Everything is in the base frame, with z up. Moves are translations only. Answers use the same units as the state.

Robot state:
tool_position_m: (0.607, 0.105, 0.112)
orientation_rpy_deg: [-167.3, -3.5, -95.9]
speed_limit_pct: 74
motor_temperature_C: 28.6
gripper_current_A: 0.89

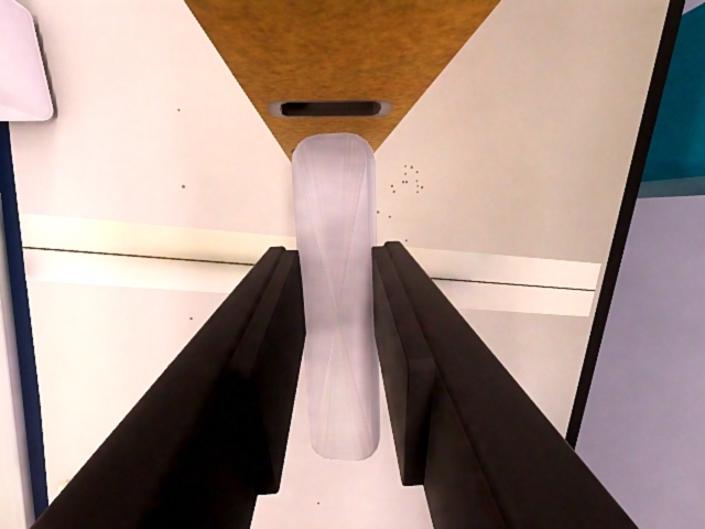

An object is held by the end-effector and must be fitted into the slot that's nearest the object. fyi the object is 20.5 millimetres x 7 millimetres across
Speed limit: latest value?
74%
